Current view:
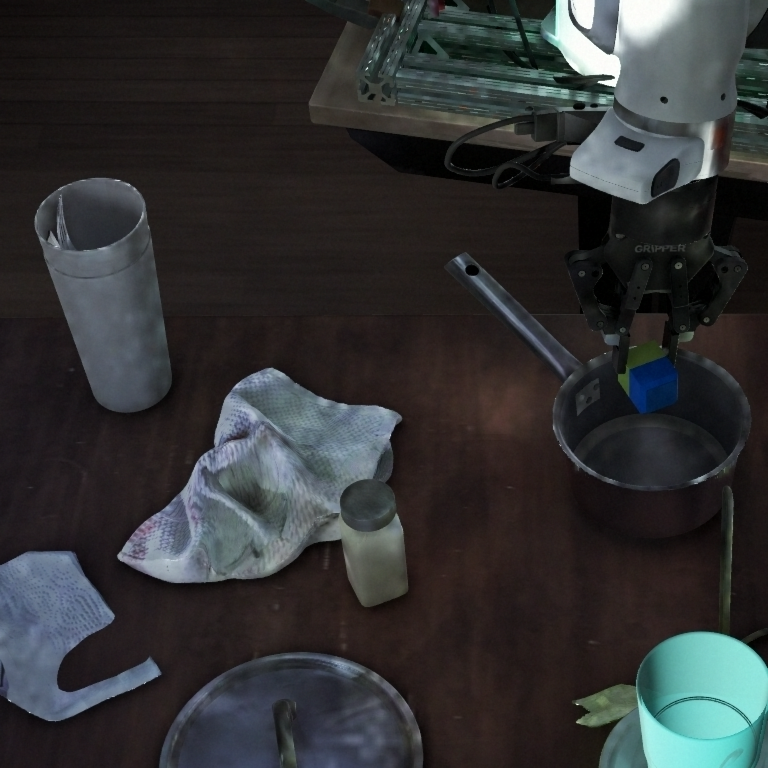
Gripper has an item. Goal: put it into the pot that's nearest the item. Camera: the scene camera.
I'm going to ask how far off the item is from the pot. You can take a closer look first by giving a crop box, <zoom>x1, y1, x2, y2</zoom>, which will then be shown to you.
<zoom>388, 160, 768, 540</zoom>
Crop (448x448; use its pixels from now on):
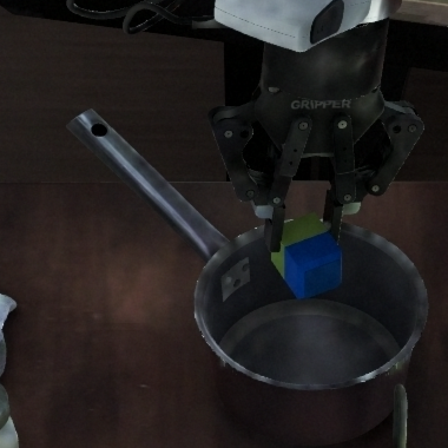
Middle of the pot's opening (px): [310, 301]
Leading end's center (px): [306, 272]
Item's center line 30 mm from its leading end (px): [306, 241]
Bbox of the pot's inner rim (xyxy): [199, 222, 421, 385]
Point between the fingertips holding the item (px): [299, 247]
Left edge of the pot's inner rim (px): [199, 298]
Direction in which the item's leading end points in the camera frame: [0.09, 0.67, 0.73]
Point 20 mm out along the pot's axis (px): [310, 280]
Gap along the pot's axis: 19 mm
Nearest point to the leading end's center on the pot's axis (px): [310, 281]
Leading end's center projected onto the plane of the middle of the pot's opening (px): [306, 292]
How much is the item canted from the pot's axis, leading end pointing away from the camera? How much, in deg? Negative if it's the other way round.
+1
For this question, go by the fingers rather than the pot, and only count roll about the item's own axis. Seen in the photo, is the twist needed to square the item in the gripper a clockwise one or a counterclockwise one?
It's a clockwise twist.
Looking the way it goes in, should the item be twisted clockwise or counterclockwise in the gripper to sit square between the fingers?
It should be twisted clockwise in the gripper.
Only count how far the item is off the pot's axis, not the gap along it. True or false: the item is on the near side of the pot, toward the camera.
False
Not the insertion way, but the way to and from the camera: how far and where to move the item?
8 mm closer to the camera
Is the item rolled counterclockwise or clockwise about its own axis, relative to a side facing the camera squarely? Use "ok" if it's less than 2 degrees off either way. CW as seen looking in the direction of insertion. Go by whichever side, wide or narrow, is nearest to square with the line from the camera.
Counterclockwise
